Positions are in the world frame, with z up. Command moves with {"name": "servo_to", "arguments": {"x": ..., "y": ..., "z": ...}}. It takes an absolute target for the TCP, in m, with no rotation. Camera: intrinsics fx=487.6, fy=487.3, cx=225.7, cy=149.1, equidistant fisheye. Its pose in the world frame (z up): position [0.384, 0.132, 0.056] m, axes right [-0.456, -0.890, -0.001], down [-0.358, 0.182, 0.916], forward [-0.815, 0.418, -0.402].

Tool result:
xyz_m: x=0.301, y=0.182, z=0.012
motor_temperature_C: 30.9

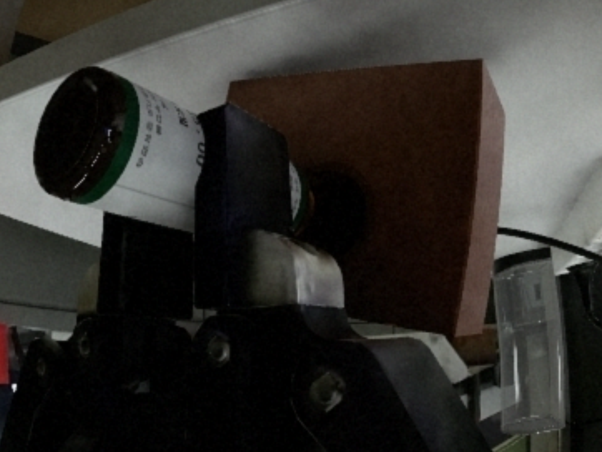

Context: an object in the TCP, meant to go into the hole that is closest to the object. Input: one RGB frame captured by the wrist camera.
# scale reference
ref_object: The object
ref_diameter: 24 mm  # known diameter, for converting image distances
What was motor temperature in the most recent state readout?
30.9 C
